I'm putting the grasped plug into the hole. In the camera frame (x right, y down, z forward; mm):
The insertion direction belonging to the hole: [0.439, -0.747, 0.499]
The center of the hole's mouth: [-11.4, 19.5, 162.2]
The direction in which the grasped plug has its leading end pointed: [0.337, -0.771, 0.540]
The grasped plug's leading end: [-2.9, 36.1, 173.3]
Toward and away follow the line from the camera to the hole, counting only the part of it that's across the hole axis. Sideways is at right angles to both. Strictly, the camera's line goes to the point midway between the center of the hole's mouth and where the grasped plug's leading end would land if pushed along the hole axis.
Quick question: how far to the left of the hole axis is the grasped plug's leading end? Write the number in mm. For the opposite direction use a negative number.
-15
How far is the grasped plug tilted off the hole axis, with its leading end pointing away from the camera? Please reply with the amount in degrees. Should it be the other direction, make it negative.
+3
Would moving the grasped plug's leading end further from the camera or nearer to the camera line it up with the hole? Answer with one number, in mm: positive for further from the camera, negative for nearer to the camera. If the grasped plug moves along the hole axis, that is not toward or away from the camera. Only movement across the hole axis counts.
-15
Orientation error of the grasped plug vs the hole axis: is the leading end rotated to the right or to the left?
left
